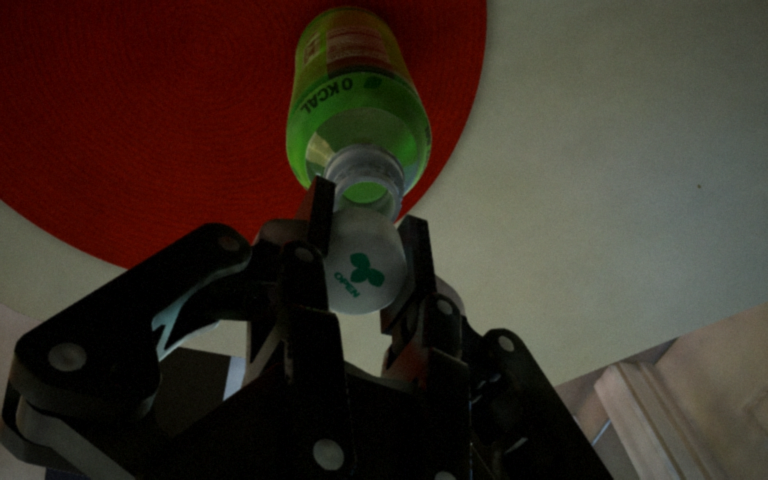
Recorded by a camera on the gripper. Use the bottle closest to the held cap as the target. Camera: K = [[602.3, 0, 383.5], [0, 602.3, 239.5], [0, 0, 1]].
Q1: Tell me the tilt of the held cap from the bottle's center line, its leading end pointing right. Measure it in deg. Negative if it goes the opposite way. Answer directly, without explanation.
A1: -1

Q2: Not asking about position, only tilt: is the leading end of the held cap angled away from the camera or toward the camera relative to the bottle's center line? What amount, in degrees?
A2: 3 degrees away

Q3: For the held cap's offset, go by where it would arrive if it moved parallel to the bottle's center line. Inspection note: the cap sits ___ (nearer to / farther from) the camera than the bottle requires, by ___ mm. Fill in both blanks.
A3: Nearer to, 4 mm

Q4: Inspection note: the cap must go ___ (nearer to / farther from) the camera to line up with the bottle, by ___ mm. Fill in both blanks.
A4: Farther from, 4 mm

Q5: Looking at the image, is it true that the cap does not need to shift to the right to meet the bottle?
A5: No

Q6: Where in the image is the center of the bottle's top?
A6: [366, 206]

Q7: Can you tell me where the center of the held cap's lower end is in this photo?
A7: [354, 247]

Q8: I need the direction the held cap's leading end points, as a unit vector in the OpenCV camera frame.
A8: [-0.10, -0.48, 0.87]

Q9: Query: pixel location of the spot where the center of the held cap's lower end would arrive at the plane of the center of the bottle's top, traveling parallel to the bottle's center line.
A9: [350, 198]
